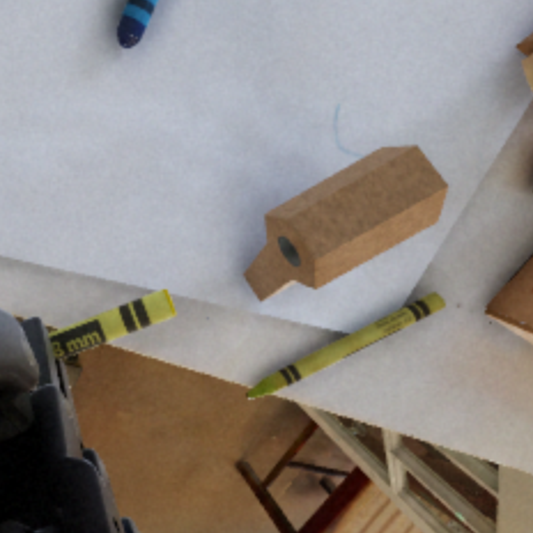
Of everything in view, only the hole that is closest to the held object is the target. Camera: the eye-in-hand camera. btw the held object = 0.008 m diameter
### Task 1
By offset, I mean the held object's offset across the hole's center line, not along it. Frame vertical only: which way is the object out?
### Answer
Toward the top
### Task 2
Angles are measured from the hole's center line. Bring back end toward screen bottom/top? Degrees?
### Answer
Toward screen bottom, 8.8°
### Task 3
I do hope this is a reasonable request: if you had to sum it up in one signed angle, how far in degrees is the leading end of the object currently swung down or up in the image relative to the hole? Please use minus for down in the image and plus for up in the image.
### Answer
-8.8°
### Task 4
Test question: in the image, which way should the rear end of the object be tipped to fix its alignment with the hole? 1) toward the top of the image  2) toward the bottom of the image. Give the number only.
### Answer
2
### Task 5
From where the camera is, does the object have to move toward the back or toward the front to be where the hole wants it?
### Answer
back
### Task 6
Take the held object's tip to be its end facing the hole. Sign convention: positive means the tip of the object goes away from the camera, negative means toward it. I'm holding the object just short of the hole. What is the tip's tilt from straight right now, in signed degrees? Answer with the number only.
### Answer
-4.8
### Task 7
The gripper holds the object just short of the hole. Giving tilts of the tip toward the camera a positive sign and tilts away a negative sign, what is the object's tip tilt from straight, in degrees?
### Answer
+4.8°
